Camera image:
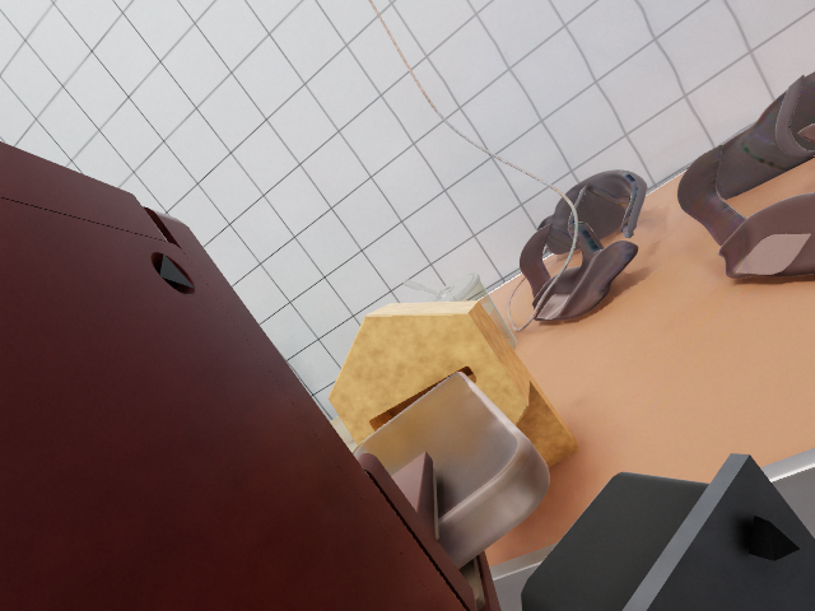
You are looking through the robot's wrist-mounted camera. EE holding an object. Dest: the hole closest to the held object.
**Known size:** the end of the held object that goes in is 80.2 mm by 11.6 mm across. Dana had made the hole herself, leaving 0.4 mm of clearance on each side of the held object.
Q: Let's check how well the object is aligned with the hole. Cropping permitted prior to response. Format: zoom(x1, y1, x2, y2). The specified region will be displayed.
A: zoom(240, 300, 530, 590)
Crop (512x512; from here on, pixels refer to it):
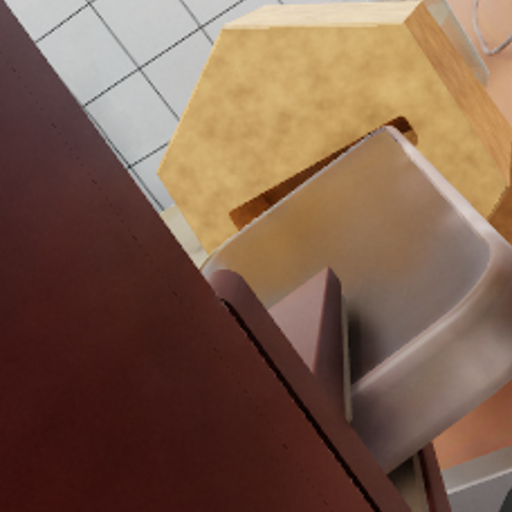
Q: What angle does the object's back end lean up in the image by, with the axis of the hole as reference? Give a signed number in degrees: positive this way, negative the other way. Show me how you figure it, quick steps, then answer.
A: Leading end at (304, 202)
50 mm back along its center line: (303, 241)
If it were straight, that would be at (255, 273)
The difference has a component of 33.5 px up in the image
At about 3.36 px/mm, that's 33.5 / 3.36 = 10.0 mm
Its back end leans asin(10.0 / 50) = 12° that way, so its leading end points down in the image
So: 12
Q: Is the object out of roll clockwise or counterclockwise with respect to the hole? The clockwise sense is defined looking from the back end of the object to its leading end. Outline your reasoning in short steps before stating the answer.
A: Across its leading end, its midline runs from (227, 259) to (380, 145)
Matched to the hole, that would run from (223, 253) to (384, 150)
So it's rolled about 4° counterclockwise
So: counterclockwise
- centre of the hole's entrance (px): (320, 179)
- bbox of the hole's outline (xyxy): [227, 113, 422, 240]
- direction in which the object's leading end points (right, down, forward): [0.02, 0.04, 1.00]
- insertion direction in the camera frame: [0.28, -0.16, 0.95]
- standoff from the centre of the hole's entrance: 19.7 mm
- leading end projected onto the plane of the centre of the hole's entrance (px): (319, 180)
